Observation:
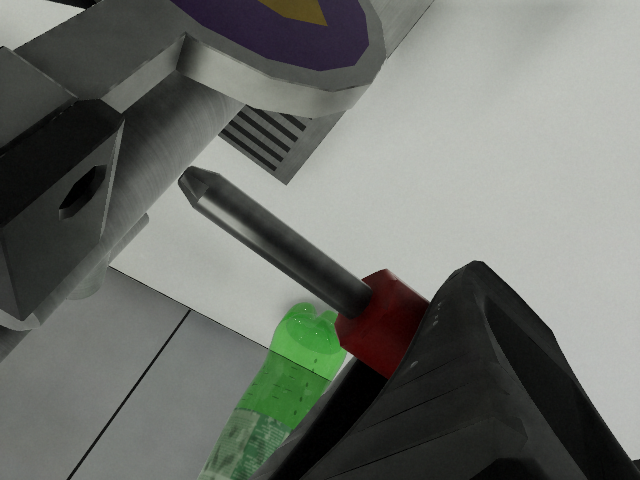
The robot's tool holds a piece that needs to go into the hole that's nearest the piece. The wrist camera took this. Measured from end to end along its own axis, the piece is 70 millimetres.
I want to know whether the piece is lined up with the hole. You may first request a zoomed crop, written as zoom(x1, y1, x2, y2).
zoom(0, 0, 390, 390)
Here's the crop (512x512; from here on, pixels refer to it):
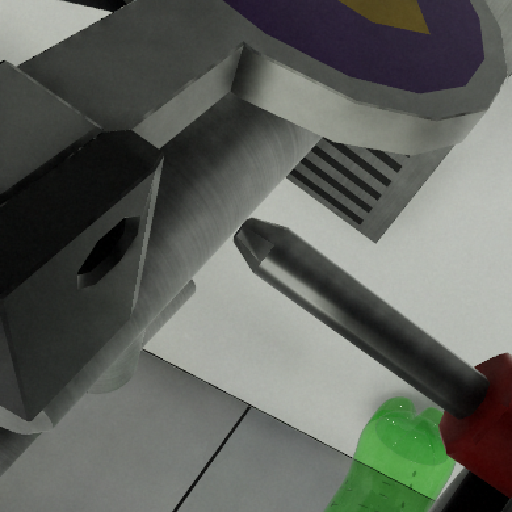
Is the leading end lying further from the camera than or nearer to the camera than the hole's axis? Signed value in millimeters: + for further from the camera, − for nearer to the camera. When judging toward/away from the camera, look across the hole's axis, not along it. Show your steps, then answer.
Leading end at [240, 227], hole at [106, 249]
Gap along the axis ≈ 9.5 mm
Pushed straight in, it lands at [164, 174]
Its miss has a component of 1.5 px nearer to the camera
Scale that way ≈ 3.06 px/mm
Offset = 1.5 / 3.06 = 0.5 mm
Answer: -0.5
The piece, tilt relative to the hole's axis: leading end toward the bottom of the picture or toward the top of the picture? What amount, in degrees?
Up, 1°
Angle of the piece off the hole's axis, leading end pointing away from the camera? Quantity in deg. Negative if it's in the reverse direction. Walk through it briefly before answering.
If it were straight, the piece would be seen about 81° from end-on
It's seen about 86° from end-on
Its tail end leans 86 - 81 = 5° further from the camera, so its leading end points nearer to the camera
Answer: -5
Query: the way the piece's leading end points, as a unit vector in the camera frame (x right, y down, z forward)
[-0.77, -0.58, -0.26]
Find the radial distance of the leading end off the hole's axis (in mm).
10.0 mm
